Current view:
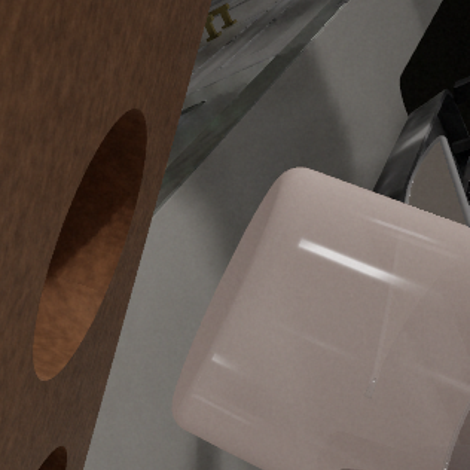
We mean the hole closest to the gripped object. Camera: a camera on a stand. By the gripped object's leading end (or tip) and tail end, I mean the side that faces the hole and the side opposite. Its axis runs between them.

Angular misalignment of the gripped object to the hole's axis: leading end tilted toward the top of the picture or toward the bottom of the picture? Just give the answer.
up
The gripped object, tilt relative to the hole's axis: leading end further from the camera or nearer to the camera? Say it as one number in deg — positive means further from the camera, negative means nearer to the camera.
-8
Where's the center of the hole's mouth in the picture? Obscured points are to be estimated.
(93, 248)
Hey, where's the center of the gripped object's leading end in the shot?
(224, 292)
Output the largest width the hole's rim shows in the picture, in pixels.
287 px
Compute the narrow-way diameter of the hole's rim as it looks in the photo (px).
65 px
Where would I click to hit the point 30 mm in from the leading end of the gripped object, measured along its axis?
(410, 374)
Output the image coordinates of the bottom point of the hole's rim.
(47, 380)
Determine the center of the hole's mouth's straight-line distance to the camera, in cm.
14.3 cm
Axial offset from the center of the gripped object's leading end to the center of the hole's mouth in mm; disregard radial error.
22.0 mm
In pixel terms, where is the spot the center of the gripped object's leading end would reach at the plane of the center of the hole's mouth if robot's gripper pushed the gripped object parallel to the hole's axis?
(93, 247)
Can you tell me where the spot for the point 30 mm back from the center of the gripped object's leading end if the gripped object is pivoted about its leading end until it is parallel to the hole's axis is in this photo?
(424, 361)
